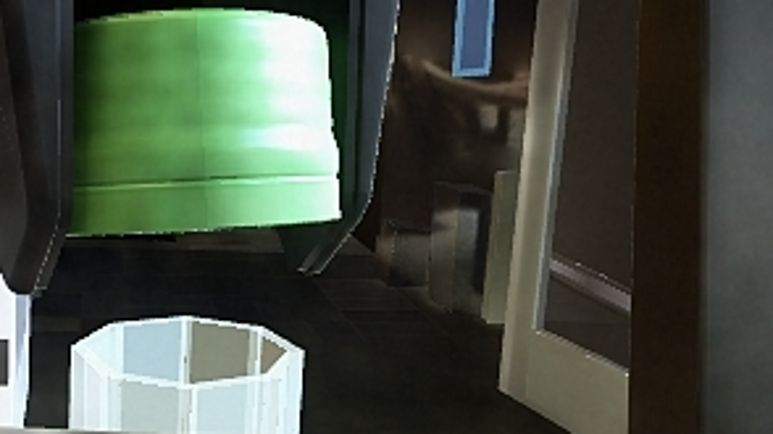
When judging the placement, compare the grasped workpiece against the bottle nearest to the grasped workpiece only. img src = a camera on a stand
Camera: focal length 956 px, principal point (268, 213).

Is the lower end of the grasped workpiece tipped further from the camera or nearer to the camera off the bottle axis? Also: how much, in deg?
9 degrees nearer
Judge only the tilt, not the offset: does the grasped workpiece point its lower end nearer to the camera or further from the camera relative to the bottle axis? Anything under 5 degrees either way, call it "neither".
nearer
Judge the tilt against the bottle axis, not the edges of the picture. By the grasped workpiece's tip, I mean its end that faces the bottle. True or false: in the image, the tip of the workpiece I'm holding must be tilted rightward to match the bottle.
False
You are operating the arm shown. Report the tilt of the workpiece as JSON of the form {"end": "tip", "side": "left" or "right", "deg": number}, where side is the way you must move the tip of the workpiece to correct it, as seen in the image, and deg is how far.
{"end": "tip", "side": "left", "deg": 5}
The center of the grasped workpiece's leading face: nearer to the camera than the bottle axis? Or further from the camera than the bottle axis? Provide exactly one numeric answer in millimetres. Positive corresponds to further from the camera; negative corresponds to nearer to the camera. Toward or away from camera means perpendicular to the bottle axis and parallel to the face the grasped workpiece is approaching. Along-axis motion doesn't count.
0
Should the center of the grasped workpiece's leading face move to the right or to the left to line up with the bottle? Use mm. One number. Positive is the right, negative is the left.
0
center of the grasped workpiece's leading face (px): (192, 226)
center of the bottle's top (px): (189, 348)
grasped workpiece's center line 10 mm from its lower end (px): (186, 111)
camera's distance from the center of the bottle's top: 8.7 cm
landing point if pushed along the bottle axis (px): (187, 349)
